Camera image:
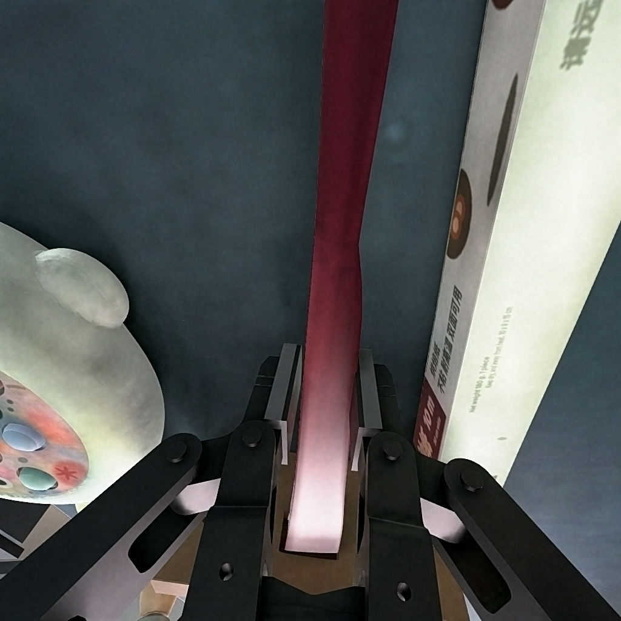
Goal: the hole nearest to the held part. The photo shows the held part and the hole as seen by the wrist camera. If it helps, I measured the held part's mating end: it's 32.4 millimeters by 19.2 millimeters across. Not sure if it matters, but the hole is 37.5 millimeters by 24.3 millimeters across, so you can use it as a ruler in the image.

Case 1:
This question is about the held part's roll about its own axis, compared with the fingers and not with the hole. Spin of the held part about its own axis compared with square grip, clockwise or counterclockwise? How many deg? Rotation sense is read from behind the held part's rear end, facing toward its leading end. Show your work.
Across its leading end, its midline runs from (286, 533) to (337, 536)
Square in the fingers, that would run from (286, 531) to (337, 537)
So it's rolled about 3° counterclockwise
Final answer: 3 degrees counterclockwise

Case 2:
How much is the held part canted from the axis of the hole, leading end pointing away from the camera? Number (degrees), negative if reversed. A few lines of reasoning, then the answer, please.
If it were straight, the held part would be seen about 23° from end-on
It's seen about 22° from end-on
Its rear end leans 23 - 22 = 1° closer to the camera, so its leading end points farther from the camera
Final answer: 1

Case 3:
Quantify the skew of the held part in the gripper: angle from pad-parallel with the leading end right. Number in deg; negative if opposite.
0

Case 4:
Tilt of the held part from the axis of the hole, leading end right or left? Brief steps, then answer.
Leading end at (311, 534)
50 mm back along its center line: (315, 493)
If it were straight, that would be at (320, 492)
The difference has a component of 5.0 px left
At about 1.86 px/mm, that's 5.0 / 1.86 = 2.7 mm
Its rear end leans asin(2.7 / 50) = 3° that way, so its leading end points right
Final answer: right

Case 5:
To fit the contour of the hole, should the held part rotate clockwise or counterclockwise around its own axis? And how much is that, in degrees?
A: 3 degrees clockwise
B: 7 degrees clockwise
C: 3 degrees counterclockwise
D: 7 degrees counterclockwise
A

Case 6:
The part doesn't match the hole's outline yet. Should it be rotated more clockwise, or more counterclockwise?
It should be rotated more clockwise.

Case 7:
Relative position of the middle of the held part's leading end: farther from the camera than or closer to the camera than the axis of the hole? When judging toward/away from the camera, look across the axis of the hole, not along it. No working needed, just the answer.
closer

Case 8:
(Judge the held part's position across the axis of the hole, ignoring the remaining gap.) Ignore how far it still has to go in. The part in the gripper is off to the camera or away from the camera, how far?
To the camera, 1.7 mm.
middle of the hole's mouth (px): (310, 534)
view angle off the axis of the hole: 23 degrees
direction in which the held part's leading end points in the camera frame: [-0.04, 0.84, 0.55]
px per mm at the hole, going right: 1.6
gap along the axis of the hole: 4.4 mm
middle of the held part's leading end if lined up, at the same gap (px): (310, 531)
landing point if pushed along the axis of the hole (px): (310, 537)
